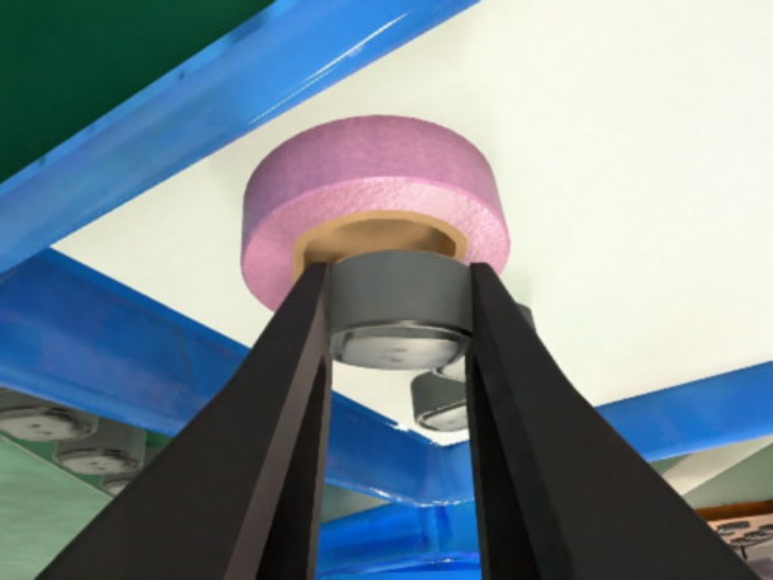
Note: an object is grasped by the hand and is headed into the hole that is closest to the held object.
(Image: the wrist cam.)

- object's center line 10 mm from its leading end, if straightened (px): [404, 329]
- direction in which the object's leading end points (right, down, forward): [0.01, -0.93, 0.37]
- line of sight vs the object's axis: 67 degrees
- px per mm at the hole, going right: 5.4
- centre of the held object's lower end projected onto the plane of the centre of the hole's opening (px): [396, 262]
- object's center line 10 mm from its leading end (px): [398, 333]

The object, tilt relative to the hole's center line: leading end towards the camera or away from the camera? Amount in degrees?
towards, 10 degrees

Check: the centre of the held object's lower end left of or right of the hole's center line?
right

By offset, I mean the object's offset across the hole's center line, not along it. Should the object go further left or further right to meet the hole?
left

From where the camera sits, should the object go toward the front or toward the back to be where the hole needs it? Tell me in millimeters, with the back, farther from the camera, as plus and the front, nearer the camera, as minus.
+2.2 mm

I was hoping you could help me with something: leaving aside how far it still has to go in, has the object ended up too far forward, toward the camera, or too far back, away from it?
forward

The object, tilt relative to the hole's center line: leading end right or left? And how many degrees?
right, 6 degrees
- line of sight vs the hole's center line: 56 degrees
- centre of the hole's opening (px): [377, 271]
